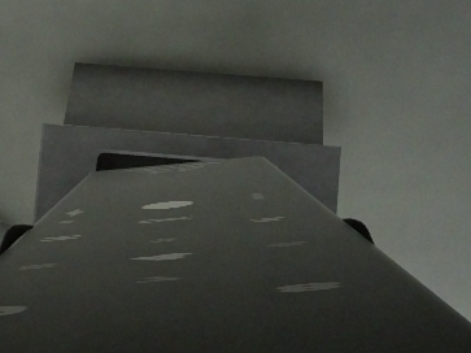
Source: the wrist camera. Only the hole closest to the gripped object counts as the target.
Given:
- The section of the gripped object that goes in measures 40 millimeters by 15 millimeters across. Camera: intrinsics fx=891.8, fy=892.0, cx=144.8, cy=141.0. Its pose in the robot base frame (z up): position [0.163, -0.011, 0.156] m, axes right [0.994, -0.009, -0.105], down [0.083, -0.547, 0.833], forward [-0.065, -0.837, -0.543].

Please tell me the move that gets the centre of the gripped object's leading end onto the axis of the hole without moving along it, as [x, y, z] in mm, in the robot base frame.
[0.0, 0.2, -0.3]
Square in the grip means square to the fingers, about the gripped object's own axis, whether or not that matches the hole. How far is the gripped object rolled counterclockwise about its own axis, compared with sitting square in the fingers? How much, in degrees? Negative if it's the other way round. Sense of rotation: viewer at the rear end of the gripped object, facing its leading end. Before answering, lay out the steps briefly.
Across its leading end, its midline runs from (92, 204) to (268, 188)
Square in the fingers, that would run from (91, 196) to (268, 196)
So it's rolled about 5° counterclockwise
So: 5
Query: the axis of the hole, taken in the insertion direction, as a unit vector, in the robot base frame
[0.00, -0.88, -0.48]
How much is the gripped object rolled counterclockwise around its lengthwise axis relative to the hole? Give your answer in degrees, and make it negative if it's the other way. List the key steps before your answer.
Across its leading end, its midline runs from (92, 204) to (268, 188)
Matched to the hole, that would run from (92, 189) to (268, 203)
So it's rolled about 10° counterclockwise
So: 10
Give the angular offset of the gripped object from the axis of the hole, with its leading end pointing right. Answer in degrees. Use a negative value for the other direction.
-1
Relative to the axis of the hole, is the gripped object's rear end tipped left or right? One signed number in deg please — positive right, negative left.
1
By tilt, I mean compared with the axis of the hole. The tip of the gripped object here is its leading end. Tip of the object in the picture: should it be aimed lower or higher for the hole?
lower
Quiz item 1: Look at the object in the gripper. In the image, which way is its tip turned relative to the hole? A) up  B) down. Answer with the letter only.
A
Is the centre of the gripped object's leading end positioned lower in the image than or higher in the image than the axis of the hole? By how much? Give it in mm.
Lower, 0.3 mm
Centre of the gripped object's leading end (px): (179, 196)
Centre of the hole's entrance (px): (180, 195)
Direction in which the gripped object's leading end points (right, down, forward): [0.04, -0.06, 1.00]
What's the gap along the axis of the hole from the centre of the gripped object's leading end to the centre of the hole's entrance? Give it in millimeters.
Hard to tell when looking along the axis: roughly 0 to 18 mm. A side view would help.
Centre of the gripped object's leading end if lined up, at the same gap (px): (180, 195)
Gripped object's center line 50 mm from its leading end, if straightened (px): (174, 190)
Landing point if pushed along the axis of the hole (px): (180, 197)
